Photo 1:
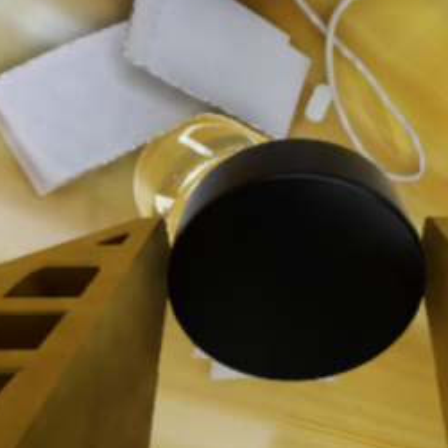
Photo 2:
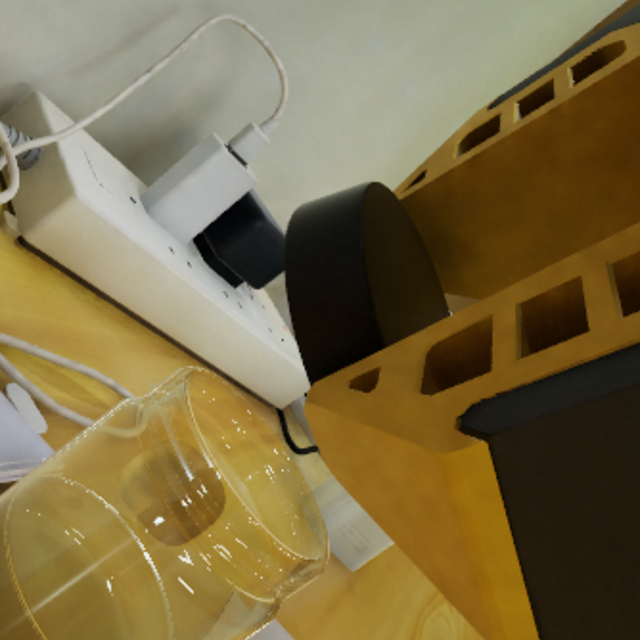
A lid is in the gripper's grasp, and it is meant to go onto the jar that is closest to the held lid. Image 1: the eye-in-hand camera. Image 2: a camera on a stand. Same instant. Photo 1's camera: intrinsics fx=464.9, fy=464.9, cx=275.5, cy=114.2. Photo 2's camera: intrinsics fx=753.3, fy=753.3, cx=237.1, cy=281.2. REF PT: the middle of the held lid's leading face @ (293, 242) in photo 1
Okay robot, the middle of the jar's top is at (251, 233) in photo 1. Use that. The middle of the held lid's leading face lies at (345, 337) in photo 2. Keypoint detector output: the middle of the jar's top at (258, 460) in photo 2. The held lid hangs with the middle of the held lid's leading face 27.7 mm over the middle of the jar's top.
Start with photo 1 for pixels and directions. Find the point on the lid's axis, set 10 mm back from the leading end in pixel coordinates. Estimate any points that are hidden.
(296, 275)

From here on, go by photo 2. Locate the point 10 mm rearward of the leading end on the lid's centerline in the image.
(399, 324)

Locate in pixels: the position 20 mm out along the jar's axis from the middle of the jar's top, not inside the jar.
(343, 398)

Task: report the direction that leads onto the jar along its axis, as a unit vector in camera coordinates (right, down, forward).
[-0.77, 0.61, 0.17]

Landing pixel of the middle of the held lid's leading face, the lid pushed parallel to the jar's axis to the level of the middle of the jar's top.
(225, 427)

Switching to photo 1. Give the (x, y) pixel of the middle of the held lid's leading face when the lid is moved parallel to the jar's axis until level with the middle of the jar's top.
(248, 200)

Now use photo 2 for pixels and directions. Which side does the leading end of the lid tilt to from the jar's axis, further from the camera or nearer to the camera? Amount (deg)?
further, 15 degrees

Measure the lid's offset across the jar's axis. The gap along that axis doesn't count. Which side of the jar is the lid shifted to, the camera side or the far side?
The camera side, 4.4 mm.

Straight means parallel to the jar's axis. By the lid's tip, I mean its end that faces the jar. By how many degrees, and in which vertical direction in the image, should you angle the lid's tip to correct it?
21° down

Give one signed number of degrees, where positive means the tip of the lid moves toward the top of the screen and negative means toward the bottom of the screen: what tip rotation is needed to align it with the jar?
-21

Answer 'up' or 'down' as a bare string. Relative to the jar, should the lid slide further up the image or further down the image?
down

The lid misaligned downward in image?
No

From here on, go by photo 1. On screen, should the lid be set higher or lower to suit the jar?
lower

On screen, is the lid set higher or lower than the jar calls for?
higher
